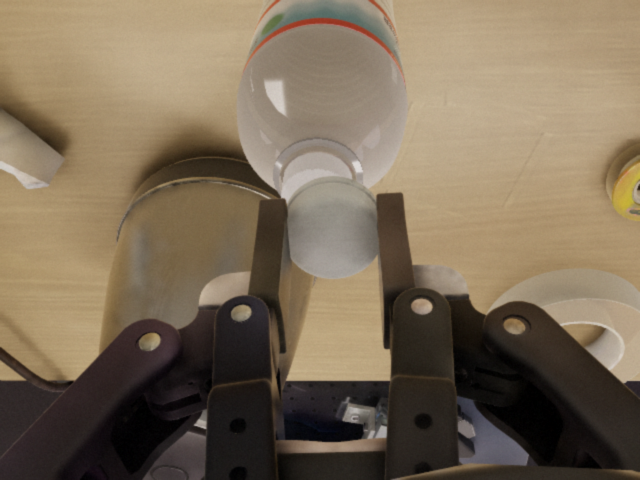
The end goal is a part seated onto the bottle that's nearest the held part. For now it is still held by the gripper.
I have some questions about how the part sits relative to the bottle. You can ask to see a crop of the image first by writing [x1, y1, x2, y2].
[250, 60, 440, 250]
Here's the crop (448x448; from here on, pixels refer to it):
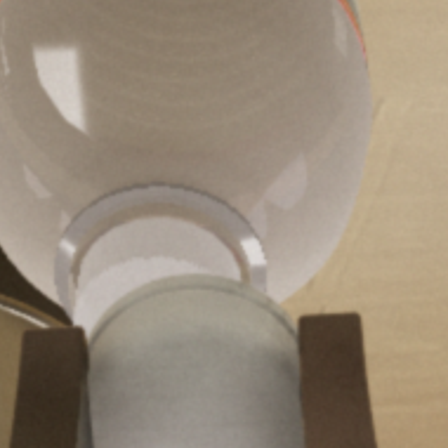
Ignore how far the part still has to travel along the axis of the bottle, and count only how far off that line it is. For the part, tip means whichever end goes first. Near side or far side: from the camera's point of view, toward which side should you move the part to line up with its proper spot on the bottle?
Far side
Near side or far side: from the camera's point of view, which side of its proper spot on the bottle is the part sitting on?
Near side
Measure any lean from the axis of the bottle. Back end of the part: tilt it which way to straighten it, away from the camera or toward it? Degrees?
Away from the camera, 9°
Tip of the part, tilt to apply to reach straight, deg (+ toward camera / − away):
9°
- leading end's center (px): [195, 376]
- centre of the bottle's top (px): [157, 327]
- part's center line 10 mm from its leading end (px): [195, 419]
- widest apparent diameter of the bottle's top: 168 px
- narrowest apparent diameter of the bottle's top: 133 px
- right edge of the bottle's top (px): [243, 330]
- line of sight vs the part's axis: 30°
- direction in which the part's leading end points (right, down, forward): [0.02, -0.54, 0.84]
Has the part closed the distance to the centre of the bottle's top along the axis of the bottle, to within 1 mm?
no
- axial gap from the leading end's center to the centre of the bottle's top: 1.4 cm
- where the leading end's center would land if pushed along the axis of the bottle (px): [197, 308]
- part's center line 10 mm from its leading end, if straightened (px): [193, 430]
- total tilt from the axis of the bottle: 9°
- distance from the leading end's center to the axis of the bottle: 0.6 cm
